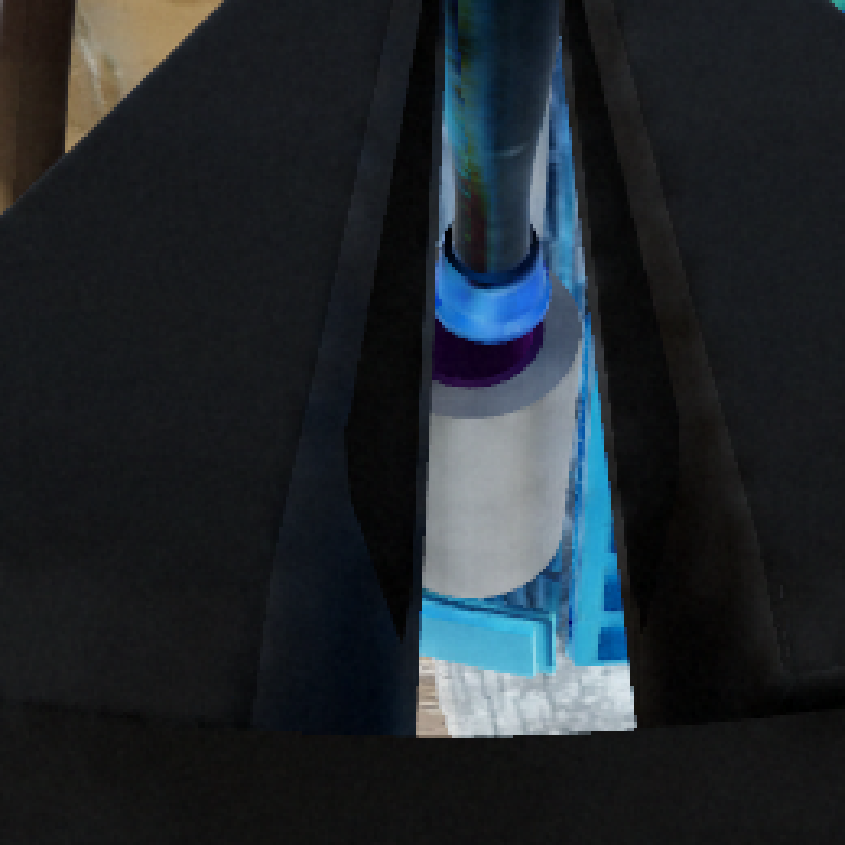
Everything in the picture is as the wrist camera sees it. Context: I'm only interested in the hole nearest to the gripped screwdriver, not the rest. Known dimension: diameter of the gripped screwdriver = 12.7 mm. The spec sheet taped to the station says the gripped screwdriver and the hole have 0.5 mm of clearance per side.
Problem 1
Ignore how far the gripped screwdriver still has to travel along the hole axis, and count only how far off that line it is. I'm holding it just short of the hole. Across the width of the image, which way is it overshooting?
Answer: To the right.
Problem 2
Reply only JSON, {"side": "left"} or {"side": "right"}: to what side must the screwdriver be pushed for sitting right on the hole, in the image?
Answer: {"side": "left"}
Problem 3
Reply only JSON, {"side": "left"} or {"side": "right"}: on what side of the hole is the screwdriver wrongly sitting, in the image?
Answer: {"side": "right"}
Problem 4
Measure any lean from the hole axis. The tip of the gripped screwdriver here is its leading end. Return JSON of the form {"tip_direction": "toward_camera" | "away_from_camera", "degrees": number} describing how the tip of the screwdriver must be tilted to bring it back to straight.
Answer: {"tip_direction": "toward_camera", "degrees": 5}
